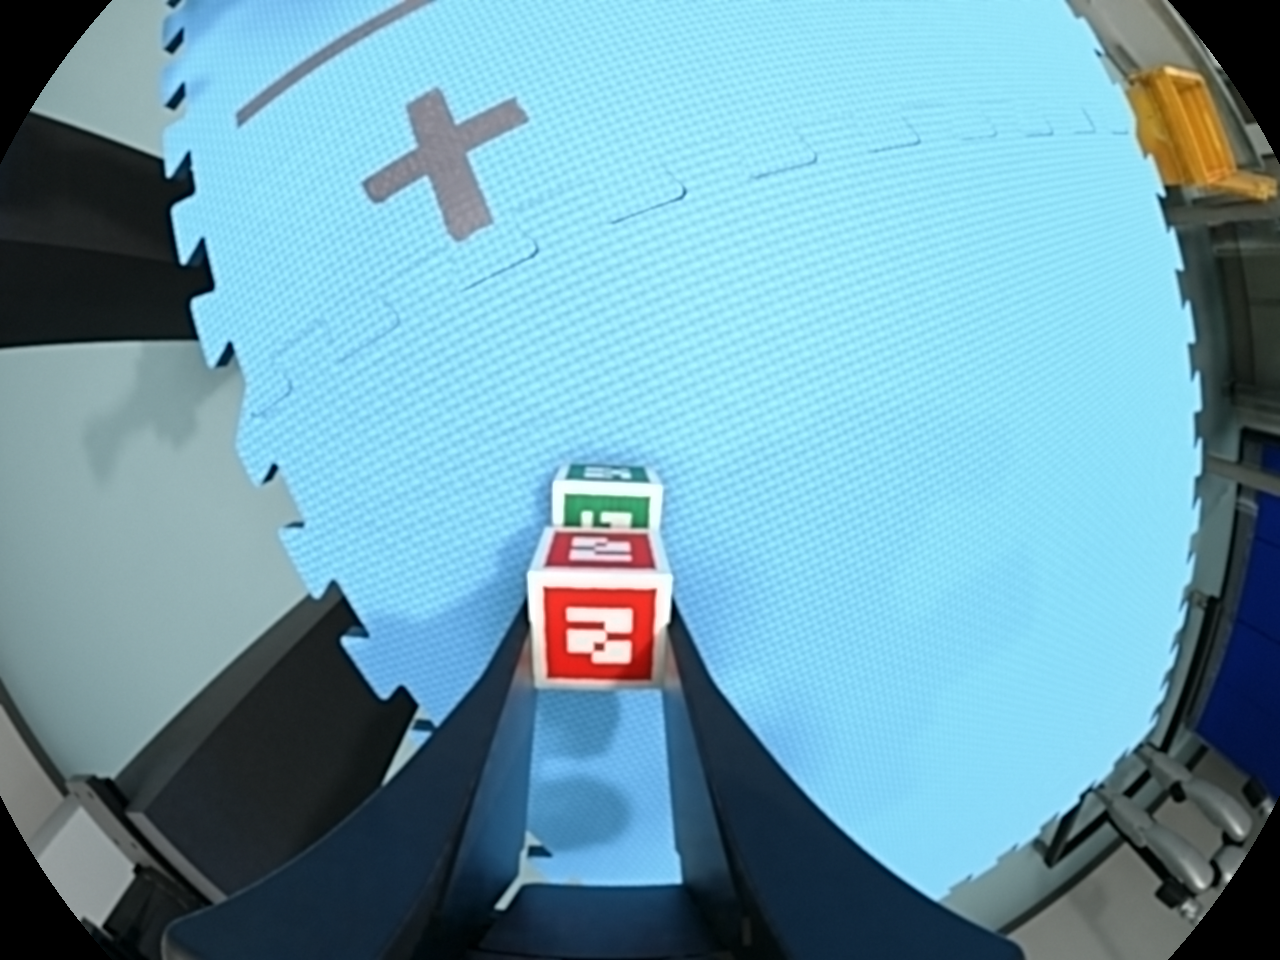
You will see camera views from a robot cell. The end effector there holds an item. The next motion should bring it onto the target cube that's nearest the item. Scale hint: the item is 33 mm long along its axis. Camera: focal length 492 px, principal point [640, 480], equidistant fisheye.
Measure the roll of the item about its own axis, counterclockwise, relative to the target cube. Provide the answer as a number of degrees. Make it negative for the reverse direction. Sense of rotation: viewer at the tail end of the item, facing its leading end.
1

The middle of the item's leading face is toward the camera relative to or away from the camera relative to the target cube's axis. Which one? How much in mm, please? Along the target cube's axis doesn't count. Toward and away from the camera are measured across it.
11.0 mm away

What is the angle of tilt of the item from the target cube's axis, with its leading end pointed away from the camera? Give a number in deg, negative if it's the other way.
0

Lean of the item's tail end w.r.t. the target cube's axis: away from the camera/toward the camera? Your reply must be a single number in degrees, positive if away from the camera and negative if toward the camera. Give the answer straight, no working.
0
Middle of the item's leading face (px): [600, 579]
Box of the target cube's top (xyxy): [552, 481, 662, 585]
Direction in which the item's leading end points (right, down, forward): [-0.06, -0.23, 0.97]
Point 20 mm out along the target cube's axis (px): [605, 560]
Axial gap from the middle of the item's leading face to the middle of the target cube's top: 8.5 mm
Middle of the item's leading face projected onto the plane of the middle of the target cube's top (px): [600, 568]
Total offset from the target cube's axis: 11.1 mm
